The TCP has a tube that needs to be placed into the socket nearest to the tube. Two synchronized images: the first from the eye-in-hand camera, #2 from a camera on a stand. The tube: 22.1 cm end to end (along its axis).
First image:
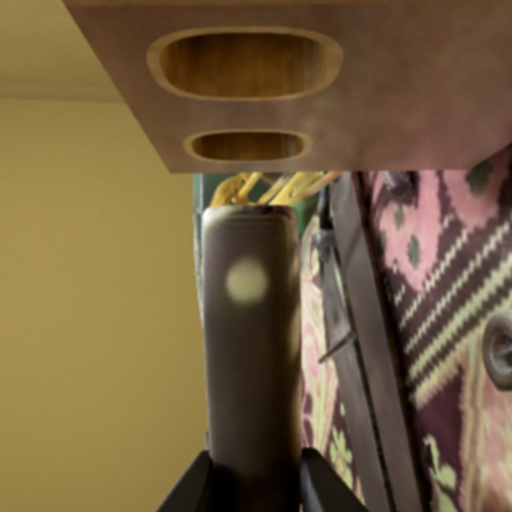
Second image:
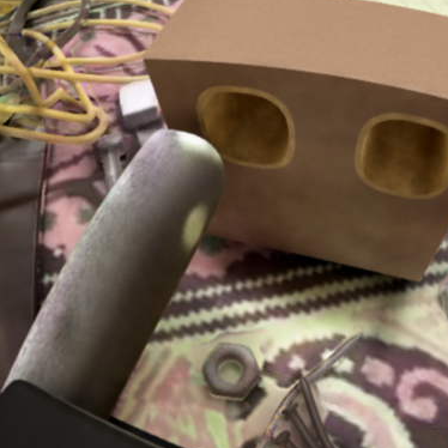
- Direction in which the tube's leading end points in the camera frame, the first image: [-0.02, -1.00, -0.08]
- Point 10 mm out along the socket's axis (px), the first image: (249,202)
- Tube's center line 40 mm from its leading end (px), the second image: (87,346)
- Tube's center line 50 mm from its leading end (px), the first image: (255,453)
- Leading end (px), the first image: (249,206)
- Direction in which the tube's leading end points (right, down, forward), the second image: [0.40, -0.87, 0.31]
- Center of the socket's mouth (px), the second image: (246,130)

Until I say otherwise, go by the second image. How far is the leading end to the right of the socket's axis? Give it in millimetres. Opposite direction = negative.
-7.3

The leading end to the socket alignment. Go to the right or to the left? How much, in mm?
Right, 7.3 mm
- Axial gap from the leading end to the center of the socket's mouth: 9.3 mm
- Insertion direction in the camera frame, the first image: [-0.01, -1.00, 0.04]
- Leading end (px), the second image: (192,159)
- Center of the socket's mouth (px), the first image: (248,147)
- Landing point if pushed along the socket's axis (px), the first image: (249,160)

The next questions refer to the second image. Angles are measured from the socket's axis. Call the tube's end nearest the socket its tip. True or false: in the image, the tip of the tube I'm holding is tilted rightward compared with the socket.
True

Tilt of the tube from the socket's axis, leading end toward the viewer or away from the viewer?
Toward

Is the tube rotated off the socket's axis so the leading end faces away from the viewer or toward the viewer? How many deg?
Toward, 3°
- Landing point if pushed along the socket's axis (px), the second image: (208,125)
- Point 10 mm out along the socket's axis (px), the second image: (230,167)

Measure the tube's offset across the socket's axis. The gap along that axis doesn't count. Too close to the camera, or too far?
Too far.

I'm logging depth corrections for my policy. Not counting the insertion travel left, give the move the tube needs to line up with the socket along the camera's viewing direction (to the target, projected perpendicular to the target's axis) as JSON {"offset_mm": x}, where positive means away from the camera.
{"offset_mm": -3.4}
